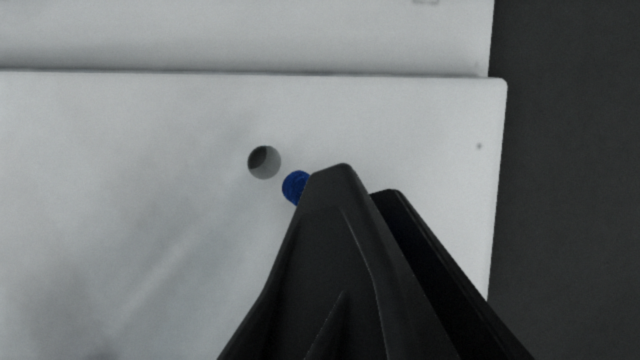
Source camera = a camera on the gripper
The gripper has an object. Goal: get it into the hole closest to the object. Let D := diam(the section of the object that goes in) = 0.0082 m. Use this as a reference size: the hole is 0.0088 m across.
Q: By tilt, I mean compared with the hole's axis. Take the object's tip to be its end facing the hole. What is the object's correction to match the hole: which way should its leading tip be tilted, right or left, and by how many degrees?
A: Right, 7 degrees
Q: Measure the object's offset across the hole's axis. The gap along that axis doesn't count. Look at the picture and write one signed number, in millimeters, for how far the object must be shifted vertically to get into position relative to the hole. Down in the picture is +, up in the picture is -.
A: -3.3 mm
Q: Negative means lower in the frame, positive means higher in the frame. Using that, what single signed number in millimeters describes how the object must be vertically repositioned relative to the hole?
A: +3.3 mm
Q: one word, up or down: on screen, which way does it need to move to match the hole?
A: up
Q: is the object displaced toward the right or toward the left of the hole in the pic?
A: toward the right
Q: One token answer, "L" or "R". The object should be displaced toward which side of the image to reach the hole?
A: L
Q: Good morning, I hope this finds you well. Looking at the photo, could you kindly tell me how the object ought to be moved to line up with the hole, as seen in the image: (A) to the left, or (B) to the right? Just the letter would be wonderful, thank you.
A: A
